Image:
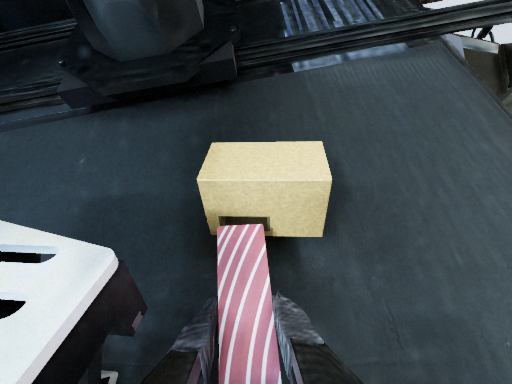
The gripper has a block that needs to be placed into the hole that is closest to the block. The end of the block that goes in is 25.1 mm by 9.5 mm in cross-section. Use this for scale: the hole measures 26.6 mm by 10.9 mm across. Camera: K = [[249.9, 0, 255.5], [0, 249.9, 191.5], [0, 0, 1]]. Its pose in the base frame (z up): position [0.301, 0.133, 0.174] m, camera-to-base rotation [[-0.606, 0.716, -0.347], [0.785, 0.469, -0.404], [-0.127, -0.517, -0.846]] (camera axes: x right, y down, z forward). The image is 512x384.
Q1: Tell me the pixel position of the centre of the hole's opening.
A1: (244, 223)
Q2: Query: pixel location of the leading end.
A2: (240, 228)
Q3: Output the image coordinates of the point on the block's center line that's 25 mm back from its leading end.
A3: (243, 272)
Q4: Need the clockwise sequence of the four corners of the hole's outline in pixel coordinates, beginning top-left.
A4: (220, 216), (267, 217), (267, 230), (223, 229)
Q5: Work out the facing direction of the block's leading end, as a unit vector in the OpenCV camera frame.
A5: [-0.09, -0.81, 0.57]
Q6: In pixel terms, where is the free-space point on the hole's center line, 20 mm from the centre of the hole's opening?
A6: (240, 251)
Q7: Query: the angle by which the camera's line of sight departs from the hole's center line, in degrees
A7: 47°
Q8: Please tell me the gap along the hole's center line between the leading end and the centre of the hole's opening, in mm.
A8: 6 mm
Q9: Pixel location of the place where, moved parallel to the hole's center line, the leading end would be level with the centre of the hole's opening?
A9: (241, 220)
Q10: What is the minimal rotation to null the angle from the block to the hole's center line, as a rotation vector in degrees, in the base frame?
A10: [11, -11, -7]
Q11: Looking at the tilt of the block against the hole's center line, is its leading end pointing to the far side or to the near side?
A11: Near side
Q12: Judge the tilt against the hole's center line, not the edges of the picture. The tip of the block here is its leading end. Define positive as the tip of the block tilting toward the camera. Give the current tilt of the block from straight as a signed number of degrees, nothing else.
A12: 14
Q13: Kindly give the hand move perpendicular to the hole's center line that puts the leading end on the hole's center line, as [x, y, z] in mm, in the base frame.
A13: [-0.2, 1.6, -2.3]
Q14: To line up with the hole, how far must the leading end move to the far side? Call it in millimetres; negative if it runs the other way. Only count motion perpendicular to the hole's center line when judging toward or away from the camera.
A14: 2
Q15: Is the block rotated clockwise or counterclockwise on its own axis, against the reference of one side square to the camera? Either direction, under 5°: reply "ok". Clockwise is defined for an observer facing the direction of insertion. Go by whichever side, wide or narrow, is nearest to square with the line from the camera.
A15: ok
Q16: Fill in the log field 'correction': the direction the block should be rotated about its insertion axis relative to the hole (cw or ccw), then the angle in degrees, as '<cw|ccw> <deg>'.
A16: ccw 4
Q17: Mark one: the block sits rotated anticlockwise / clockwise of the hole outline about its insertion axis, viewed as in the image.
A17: clockwise
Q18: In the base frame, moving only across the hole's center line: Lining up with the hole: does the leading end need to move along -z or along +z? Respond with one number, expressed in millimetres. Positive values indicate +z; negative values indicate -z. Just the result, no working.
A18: -2
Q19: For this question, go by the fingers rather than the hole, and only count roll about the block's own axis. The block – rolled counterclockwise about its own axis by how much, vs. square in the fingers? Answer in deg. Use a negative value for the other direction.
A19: -3
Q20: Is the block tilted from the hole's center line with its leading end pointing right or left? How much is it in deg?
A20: Left, 11°
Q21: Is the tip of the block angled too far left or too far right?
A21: Too far left
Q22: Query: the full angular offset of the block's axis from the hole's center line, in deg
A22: 18°
